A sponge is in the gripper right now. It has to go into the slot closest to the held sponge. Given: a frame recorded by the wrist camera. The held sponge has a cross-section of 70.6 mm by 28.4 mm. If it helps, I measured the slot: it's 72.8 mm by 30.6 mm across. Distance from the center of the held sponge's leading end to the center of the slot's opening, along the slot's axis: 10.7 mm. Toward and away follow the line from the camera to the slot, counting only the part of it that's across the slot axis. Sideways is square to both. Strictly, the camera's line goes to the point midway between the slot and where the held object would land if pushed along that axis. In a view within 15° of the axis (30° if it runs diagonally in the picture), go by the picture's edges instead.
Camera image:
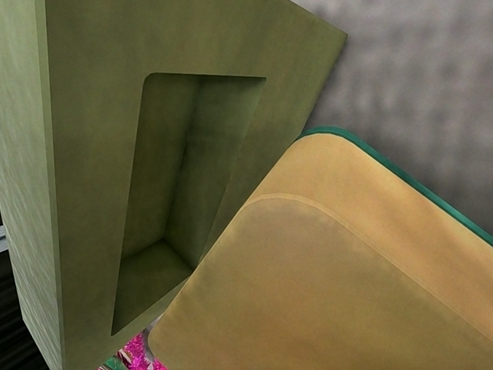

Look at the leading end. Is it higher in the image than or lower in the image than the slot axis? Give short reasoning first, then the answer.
Leading end at [215, 244], slot at [181, 219]
Gap along the axis ≈ 10.7 mm
Pushed straight in, it lands at [185, 215]
Its miss has a component of 4.9 px up in the image
Scale that way ≈ 4.28 px/mm
Offset = 4.9 / 4.28 = 1.1 mm
Final answer: higher
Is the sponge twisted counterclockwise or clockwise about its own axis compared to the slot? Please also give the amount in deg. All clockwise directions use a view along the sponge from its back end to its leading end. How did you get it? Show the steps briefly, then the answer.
Across its leading end, its midline runs from [175, 295] to [242, 209]
Matched to the slot, that would run from [176, 294] to [241, 211]
So it's rolled about 3° counterclockwise
Final answer: counterclockwise, 3 deg
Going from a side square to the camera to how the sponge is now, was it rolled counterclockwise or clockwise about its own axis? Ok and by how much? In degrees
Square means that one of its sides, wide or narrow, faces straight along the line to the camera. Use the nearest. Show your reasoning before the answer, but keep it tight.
Across its leading end, its midline runs from [175, 295] to [242, 209]
Square to the camera, that would run from [173, 300] to [252, 196]
So it's rolled about 36° clockwise
Final answer: clockwise, 36 deg
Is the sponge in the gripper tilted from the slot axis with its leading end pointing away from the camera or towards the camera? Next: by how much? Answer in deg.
towards, 16 deg
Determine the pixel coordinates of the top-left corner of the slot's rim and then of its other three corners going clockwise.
[144, 71], [267, 77], [195, 271], [110, 338]
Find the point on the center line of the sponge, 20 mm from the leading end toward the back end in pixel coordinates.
[284, 300]
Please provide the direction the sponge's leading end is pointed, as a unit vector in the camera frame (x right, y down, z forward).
[-0.79, -0.60, 0.09]
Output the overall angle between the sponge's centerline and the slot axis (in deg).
17 deg
